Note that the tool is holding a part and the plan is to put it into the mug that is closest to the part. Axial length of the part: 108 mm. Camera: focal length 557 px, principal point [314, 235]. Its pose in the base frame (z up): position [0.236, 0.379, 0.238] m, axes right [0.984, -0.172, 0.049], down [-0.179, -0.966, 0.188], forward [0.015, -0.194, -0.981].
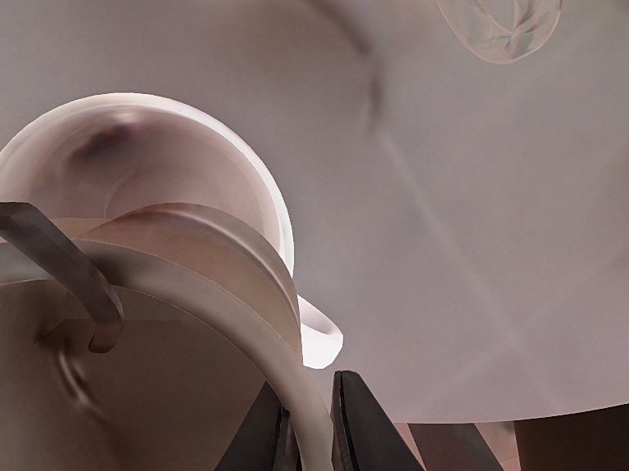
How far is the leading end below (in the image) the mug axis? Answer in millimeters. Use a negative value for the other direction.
16.2
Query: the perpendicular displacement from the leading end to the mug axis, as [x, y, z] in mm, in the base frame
[-13.8, 18.9, 0.0]
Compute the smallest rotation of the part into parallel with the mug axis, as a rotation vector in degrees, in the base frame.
[0, 1, 0]
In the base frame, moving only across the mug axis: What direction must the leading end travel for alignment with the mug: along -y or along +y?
+y
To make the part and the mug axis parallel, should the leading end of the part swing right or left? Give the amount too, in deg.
1° left
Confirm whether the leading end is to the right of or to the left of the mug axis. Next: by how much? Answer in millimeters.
16.8 mm right
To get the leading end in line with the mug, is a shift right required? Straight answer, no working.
No
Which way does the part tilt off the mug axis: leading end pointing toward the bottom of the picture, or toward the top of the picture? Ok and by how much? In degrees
1° up
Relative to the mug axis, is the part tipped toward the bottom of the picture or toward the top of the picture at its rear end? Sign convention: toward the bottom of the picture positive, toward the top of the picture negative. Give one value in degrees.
1
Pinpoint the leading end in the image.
[182, 318]
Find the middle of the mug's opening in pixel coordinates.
[134, 256]
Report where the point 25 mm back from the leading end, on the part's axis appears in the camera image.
[163, 351]
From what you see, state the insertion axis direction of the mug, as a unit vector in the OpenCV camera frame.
[-0.05, -0.19, 0.98]
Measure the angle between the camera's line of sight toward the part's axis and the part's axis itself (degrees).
23
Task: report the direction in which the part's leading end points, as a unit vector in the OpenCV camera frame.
[-0.03, -0.20, 0.98]
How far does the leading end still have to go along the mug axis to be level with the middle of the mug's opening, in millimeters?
13.2 mm
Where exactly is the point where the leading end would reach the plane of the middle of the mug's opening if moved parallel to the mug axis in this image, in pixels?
[189, 304]
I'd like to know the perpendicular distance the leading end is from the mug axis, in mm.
23.4
